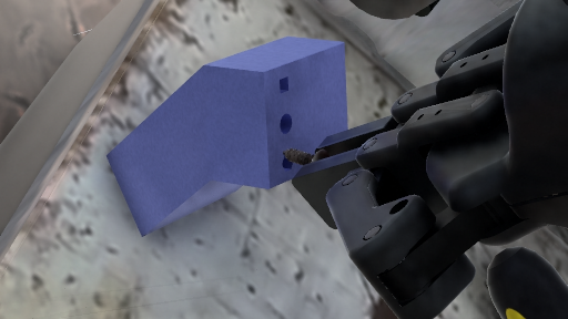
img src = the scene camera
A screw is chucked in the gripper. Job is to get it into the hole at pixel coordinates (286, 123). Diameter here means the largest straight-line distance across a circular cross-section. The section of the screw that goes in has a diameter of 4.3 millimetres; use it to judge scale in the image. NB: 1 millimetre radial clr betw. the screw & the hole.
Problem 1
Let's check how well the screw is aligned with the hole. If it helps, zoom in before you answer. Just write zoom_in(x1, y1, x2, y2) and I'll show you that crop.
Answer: zoom_in(200, 90, 330, 220)
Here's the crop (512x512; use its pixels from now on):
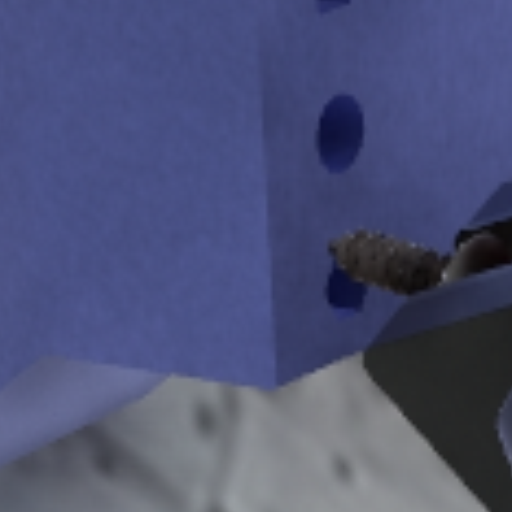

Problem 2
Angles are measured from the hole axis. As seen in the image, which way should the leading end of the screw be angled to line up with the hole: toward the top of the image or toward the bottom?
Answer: bottom

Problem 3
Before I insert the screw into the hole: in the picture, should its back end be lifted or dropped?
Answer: Lifted

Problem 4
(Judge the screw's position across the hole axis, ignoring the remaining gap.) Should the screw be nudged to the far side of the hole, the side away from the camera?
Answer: Yes

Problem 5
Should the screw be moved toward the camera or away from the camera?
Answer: away from the camera

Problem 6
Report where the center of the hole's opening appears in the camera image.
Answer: (340, 133)

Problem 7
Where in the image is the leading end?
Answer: (331, 245)

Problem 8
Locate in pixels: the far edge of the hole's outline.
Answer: (363, 136)

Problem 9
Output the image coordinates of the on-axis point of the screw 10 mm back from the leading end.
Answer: (431, 276)

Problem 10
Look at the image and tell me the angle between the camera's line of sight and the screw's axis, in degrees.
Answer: 55 deg

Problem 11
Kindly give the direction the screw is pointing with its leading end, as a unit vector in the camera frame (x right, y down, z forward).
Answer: [-0.78, -0.25, 0.58]

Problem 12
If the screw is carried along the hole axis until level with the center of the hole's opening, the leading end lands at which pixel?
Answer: (299, 241)

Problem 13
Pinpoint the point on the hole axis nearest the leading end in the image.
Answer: (372, 137)

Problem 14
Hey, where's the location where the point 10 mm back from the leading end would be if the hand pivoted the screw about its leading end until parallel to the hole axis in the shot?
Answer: (435, 260)
